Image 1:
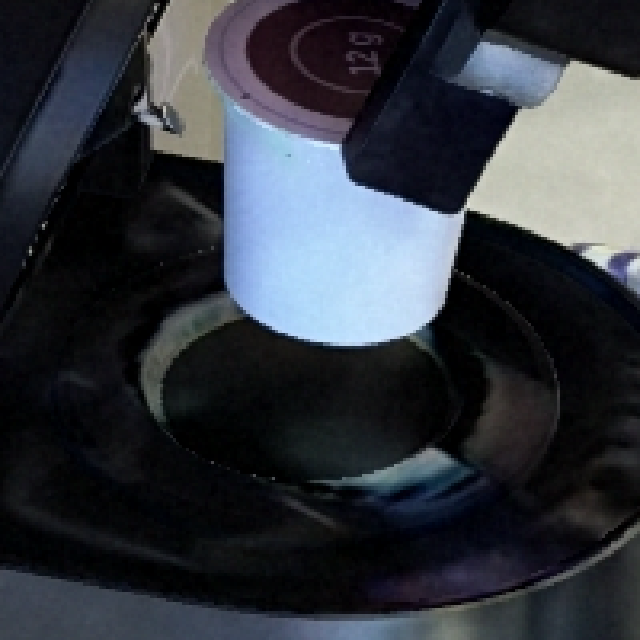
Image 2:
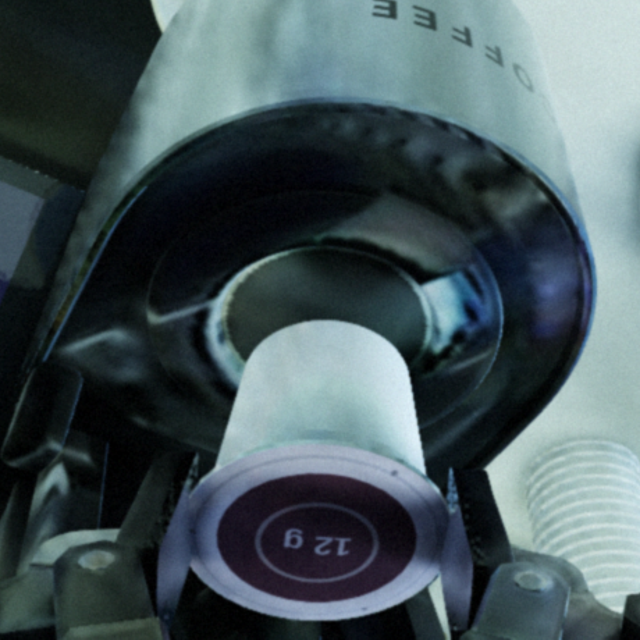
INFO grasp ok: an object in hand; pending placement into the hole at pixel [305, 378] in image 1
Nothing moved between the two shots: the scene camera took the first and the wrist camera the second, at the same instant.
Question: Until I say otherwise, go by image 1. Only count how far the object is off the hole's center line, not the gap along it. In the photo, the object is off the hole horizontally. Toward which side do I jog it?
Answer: The left side
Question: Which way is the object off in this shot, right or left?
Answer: It's off to the right.
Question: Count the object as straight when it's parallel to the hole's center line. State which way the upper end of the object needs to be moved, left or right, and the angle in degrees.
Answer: Left, 4 degrees
